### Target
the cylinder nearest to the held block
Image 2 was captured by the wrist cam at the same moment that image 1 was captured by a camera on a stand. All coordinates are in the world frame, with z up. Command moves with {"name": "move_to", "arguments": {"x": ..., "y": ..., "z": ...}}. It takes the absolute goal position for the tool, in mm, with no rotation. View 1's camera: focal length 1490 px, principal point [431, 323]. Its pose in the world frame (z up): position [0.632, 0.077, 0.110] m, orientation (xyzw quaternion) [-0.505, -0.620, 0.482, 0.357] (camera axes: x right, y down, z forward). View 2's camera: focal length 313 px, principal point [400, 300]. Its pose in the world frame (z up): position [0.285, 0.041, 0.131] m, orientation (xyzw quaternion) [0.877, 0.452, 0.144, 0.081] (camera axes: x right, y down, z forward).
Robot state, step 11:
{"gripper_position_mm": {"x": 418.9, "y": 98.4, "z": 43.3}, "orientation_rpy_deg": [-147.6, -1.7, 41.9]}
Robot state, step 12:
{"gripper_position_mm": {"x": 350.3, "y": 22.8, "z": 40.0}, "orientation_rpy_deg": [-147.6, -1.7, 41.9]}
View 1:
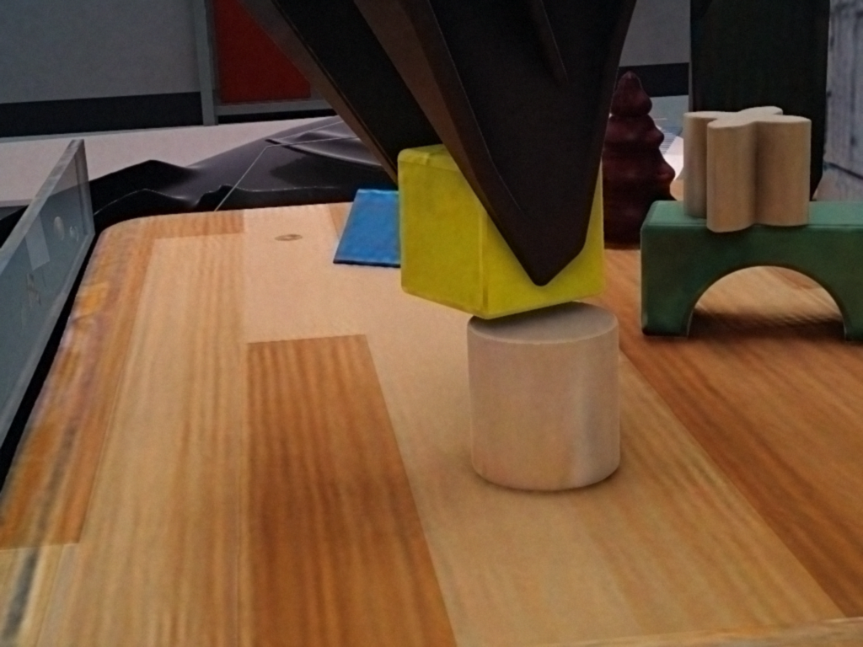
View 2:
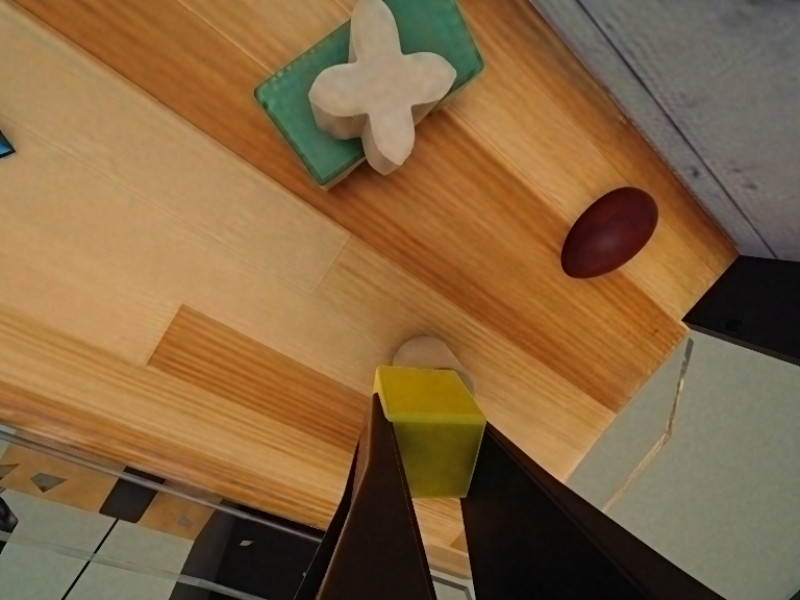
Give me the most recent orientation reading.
[-147.6, -1.7, 41.9]

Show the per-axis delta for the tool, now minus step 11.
{"x": -68.6, "y": -75.6, "z": -3.3}
